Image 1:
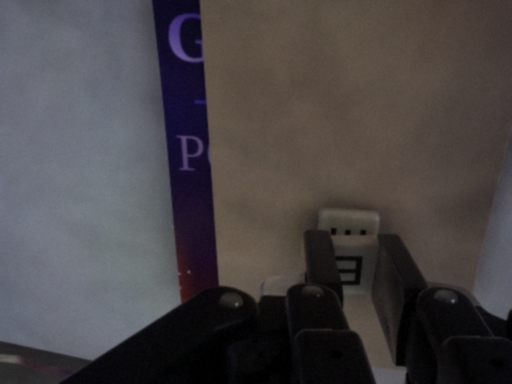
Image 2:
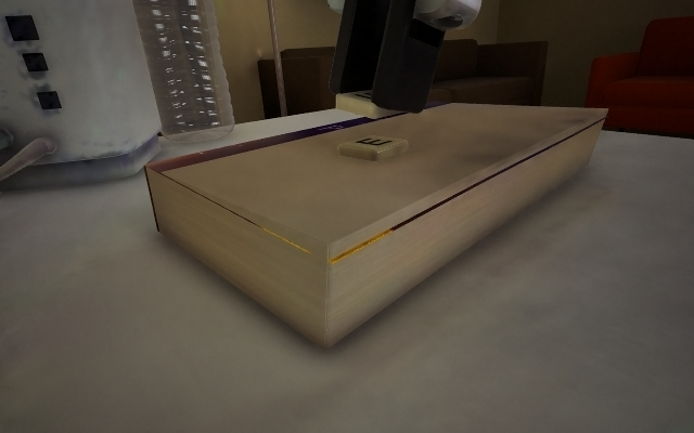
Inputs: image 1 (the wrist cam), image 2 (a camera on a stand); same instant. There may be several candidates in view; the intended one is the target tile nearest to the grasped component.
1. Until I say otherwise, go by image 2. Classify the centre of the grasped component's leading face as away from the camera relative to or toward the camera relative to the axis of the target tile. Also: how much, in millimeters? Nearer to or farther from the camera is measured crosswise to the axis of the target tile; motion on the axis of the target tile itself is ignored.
away, 0.4 mm
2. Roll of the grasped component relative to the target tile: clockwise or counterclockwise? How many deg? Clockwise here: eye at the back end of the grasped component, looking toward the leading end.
clockwise, 0.4°
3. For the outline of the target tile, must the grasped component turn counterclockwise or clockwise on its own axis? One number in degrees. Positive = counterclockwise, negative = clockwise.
0.4
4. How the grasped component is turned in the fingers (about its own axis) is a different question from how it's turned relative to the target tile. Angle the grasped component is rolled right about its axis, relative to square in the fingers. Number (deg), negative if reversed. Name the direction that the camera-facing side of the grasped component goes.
2.8
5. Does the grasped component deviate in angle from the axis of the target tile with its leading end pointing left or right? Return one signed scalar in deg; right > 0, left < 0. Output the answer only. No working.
-5.6
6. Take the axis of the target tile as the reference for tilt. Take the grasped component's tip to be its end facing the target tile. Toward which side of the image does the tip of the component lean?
Left
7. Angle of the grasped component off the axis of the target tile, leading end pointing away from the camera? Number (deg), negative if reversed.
5.7
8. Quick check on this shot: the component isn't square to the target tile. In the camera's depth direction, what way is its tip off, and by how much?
Away from the camera, 5.7°
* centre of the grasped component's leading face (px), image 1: (346, 260)
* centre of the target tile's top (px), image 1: (347, 239)
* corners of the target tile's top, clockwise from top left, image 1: (318, 212), (380, 217), (374, 266), (316, 261)
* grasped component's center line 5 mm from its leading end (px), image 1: (347, 270)
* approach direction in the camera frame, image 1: [0.16, -0.51, 0.85]
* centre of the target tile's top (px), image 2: (372, 141)
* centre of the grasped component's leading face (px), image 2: (372, 109)
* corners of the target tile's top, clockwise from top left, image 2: (335, 144), (370, 134), (410, 139), (374, 150)
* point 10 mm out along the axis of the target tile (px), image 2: (371, 113)
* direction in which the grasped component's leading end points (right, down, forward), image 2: [-0.03, 0.88, 0.48]
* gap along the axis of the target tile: 11.4 mm
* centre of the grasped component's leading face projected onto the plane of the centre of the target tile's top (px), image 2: (373, 141)
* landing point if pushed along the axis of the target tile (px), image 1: (347, 238)
